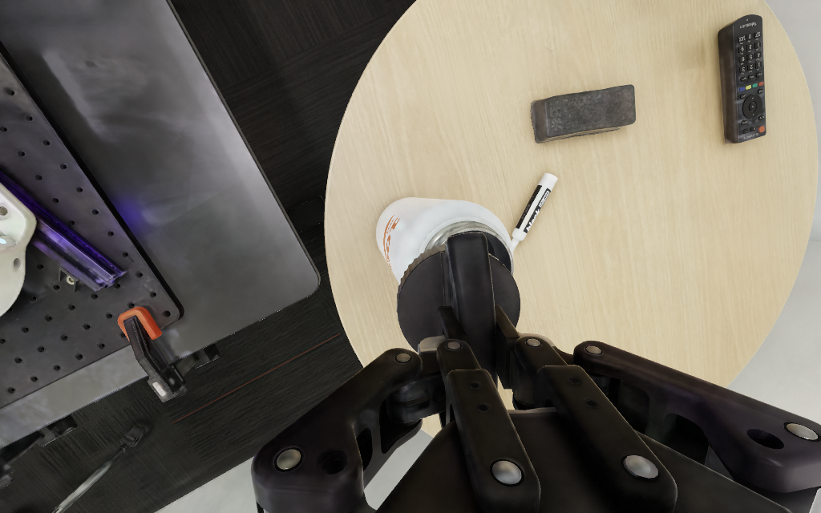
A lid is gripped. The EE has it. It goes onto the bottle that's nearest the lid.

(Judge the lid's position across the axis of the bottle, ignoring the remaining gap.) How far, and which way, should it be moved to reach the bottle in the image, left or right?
18.0 mm right
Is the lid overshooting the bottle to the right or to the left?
left
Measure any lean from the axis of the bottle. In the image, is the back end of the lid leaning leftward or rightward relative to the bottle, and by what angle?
Leftward, 8°
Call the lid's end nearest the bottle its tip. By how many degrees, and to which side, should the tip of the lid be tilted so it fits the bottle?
8° to the left
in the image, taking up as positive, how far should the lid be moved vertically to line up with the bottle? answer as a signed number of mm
+11.7 mm
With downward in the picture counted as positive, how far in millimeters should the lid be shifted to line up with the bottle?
-11.7 mm
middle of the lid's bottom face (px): [453, 297]
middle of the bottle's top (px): [472, 271]
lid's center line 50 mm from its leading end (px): [470, 329]
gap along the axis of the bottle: 15.9 mm
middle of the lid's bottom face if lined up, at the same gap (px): [482, 277]
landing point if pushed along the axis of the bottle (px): [445, 290]
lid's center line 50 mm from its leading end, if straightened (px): [484, 329]
